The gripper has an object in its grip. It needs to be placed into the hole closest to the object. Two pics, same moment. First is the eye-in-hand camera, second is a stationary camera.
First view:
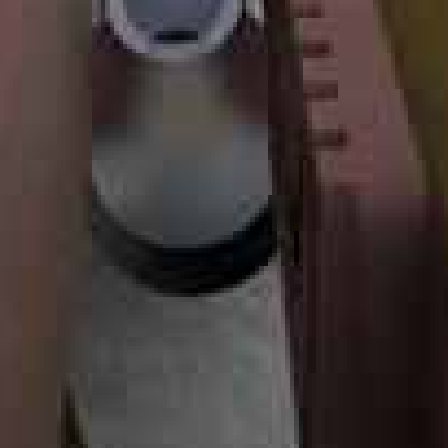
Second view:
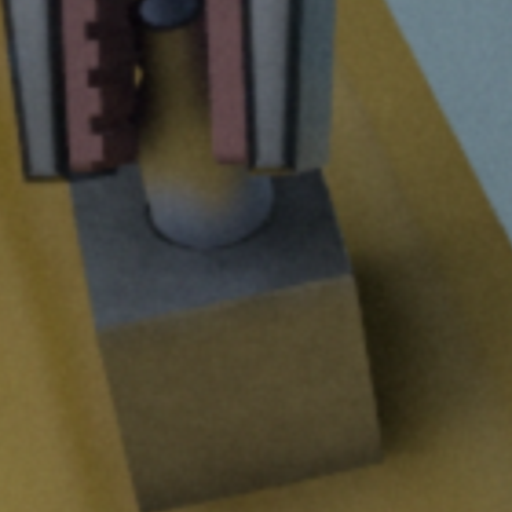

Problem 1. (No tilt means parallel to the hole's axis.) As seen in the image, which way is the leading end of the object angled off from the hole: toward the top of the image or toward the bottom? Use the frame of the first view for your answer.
bottom

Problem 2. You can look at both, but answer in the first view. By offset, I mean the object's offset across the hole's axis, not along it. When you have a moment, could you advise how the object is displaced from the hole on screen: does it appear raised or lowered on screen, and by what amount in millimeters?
Raised, 1.7 mm

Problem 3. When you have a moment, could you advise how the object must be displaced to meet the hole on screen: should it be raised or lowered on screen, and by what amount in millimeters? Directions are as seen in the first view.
Lowered, 1.7 mm

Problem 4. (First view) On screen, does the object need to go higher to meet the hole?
No
